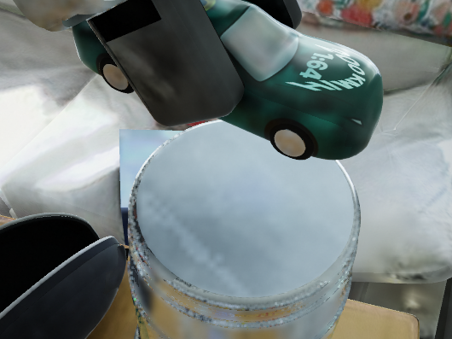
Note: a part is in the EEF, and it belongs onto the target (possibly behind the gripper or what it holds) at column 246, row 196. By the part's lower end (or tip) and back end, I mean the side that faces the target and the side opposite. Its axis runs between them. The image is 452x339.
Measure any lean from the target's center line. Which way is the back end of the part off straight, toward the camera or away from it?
Away from the camera, by 2°.
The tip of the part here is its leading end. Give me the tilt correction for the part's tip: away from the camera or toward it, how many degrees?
Away from the camera, 2°
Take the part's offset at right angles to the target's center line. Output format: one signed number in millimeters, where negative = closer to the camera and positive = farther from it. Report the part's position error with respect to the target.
7.4
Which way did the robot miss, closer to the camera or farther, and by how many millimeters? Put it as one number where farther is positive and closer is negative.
+7.4 mm
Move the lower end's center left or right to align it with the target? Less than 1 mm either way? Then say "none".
right
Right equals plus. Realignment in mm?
6.7 mm
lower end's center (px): (225, 87)
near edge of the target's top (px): (243, 304)
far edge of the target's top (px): (248, 115)
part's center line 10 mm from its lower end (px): (225, 51)
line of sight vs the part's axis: 51°
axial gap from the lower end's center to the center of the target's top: 32.4 mm
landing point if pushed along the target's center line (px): (224, 174)
